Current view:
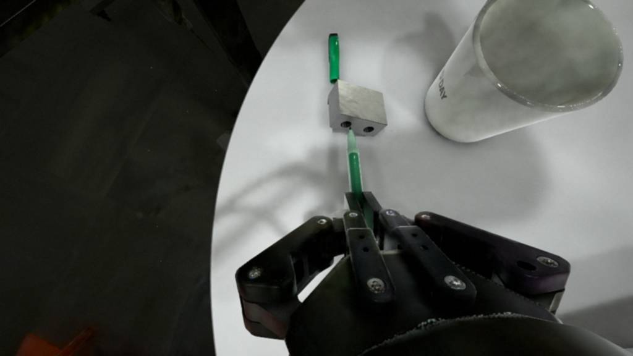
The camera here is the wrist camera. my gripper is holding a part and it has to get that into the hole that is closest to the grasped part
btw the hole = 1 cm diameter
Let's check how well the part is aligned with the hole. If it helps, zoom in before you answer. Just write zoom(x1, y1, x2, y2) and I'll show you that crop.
zoom(300, 90, 400, 190)
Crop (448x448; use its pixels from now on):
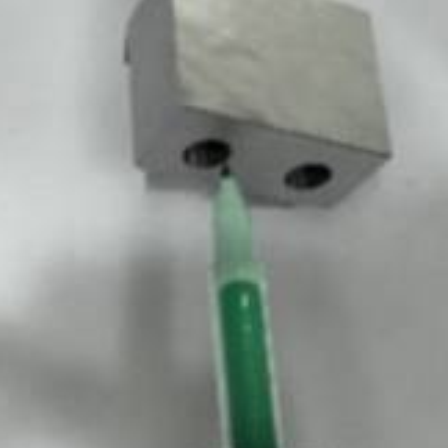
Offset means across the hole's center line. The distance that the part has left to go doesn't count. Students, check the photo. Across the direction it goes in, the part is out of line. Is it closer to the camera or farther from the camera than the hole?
Farther
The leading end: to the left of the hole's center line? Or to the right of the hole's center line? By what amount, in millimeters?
3.5 mm right
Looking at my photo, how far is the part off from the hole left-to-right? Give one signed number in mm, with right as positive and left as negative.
+3.5 mm
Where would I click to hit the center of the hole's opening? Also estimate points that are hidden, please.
(206,154)
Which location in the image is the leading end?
(224,160)
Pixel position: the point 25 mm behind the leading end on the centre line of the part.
(235,269)
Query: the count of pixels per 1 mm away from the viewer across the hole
2.9
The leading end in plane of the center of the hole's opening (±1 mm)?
Yes
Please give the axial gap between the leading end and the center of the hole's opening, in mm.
0.1
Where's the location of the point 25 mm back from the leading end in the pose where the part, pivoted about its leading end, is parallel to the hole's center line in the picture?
(234,269)
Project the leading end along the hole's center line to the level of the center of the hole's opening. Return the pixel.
(224,160)
